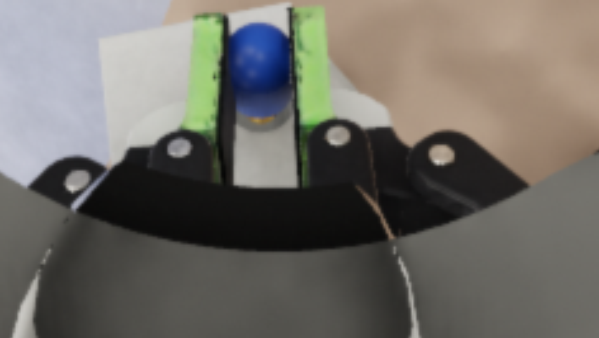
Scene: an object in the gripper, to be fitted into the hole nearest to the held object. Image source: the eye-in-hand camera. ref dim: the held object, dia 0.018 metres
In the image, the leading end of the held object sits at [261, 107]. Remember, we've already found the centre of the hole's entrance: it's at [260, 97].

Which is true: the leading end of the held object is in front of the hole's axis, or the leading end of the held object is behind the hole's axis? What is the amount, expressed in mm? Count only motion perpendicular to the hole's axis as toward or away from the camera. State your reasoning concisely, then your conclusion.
Leading end at [261, 107], hole at [260, 97]
Gap along the axis ≈ 1.5 mm
Pushed straight in, it lands at [261, 109]
Its miss has a component of 11.7 px toward the viewer
Scale that way ≈ 3.45 px/mm
Offset = 11.7 / 3.45 = 3.4 mm
Final answer: in front, 3.4 mm
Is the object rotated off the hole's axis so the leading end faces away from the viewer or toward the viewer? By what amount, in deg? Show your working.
If it were straight, the object would be seen about 20° from end-on
It's seen about 19° from end-on
Its rear end leans 20 - 19 = 1° toward the viewer, so its leading end points away from the viewer
Final answer: away, 1 degree
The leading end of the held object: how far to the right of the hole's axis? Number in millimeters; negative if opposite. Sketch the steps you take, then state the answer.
Leading end at [261, 107], hole at [260, 97]
Gap along the axis ≈ 1.5 mm
Pushed straight in, it lands at [261, 109]
Its miss has a component of 0.5 px to the right
Scale that way ≈ 3.57 px/mm
Offset = 0.5 / 3.57 = 0.1 mm
Final answer: 0.1
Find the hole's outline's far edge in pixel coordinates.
[260, 64]
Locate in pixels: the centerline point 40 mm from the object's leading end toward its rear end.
[258, 51]
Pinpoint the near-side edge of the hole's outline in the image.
[260, 132]
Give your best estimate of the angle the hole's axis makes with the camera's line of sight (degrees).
20 degrees
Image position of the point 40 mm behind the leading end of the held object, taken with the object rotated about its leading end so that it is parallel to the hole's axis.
[261, 48]
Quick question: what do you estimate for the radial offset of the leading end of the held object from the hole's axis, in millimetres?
3.4 mm
